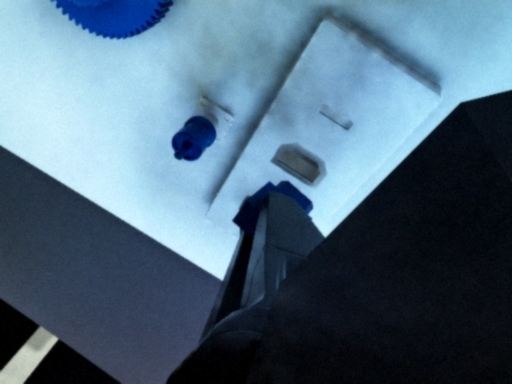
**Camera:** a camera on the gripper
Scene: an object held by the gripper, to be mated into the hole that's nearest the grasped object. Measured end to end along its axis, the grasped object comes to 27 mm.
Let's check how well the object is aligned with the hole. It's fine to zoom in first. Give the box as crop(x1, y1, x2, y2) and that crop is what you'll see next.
crop(220, 110, 350, 240)
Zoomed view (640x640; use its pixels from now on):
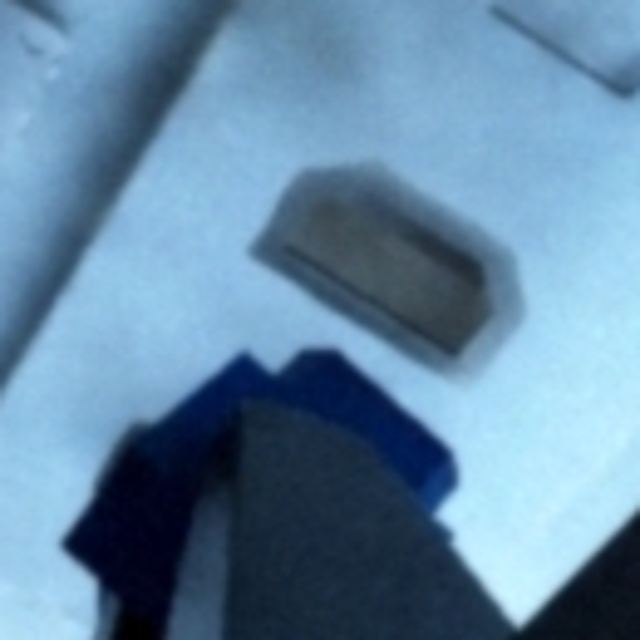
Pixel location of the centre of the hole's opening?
(398, 266)
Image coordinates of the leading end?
(369, 430)
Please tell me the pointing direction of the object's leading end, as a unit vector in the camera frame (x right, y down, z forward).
[0.50, -0.42, 0.76]
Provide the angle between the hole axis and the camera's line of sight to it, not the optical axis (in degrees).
34
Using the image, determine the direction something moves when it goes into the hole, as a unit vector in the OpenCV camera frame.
[0.31, -0.57, 0.76]
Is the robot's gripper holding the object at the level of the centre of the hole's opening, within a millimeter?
no
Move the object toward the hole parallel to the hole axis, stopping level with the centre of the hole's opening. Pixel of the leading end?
(425, 290)
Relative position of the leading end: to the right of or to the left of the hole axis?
right
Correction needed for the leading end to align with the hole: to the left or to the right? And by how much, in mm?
3.0 mm left
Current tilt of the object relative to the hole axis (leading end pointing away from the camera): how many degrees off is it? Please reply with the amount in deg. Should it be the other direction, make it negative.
4
